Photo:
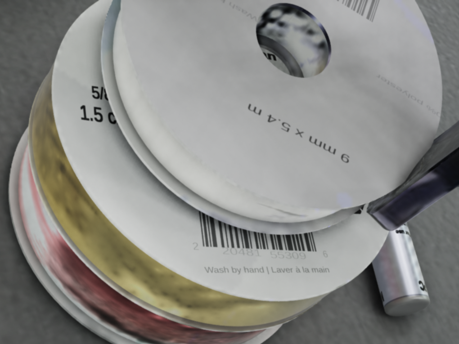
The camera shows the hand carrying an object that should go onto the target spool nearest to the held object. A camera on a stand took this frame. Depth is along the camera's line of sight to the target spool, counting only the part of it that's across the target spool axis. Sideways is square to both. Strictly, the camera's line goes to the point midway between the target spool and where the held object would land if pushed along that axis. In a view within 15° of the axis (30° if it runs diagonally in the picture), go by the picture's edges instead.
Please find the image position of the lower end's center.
(259, 79)
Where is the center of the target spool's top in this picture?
(238, 124)
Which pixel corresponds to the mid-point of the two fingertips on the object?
(238, 101)
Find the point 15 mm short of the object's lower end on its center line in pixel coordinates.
(287, 48)
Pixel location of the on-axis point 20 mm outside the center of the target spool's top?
(276, 76)
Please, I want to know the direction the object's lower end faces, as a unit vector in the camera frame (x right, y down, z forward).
[-0.36, 0.33, 0.87]
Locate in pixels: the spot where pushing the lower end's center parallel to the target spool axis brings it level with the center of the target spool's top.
(236, 109)
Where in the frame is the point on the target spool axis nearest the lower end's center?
(261, 95)
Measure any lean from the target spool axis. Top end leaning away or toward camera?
toward
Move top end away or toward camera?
away
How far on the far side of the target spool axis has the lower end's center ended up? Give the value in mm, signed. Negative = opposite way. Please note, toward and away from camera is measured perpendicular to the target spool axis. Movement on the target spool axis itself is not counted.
4.2
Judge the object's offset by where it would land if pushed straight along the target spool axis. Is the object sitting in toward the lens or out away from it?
out
